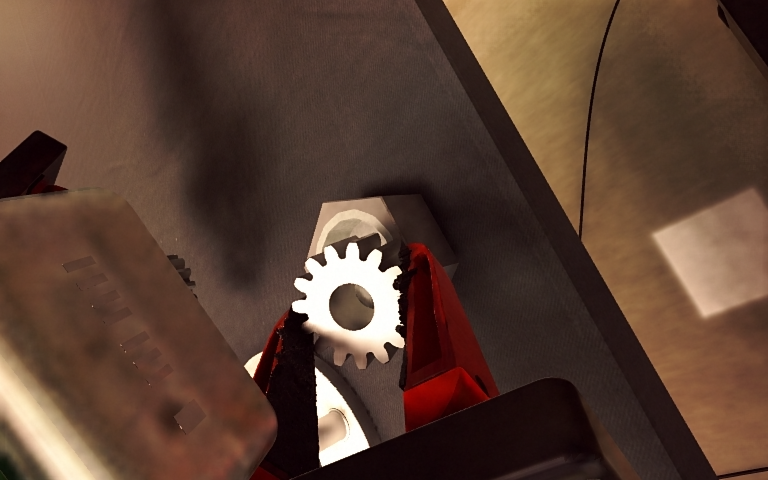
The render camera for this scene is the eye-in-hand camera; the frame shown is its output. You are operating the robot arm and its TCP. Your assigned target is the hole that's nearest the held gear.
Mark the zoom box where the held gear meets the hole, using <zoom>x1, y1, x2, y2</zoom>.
<zoom>270, 120, 550, 400</zoom>
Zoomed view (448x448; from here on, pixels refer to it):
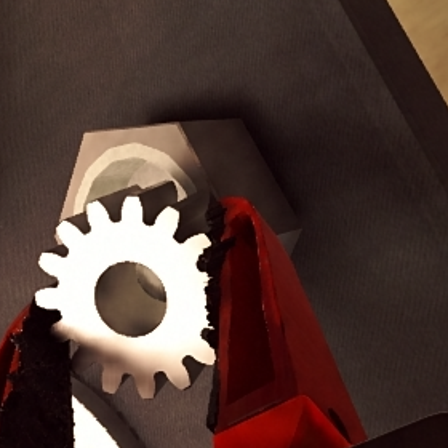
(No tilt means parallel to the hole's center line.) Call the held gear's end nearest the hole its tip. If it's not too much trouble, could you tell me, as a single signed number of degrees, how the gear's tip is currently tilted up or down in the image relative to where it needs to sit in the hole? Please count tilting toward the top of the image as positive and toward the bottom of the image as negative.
+7°
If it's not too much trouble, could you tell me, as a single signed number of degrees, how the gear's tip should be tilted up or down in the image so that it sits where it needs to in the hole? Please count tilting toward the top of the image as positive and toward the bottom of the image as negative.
-7°
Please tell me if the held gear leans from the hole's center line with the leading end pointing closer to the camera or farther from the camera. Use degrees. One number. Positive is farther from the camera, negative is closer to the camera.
+24
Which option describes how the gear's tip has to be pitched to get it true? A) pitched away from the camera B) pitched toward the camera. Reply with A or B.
B
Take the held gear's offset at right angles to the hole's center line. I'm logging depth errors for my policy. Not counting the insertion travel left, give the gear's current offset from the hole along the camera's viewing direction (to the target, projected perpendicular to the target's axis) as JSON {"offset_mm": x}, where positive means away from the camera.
{"offset_mm": -18.7}
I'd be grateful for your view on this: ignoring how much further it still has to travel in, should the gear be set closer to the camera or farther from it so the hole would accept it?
farther
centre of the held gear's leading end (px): (166, 270)
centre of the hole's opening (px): (136, 239)
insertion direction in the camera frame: [0.65, -0.11, 0.75]
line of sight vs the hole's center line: 46°
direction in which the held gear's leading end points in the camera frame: [0.27, -0.13, 0.95]
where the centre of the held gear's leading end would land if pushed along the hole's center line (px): (197, 261)
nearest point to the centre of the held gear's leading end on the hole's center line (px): (105, 246)
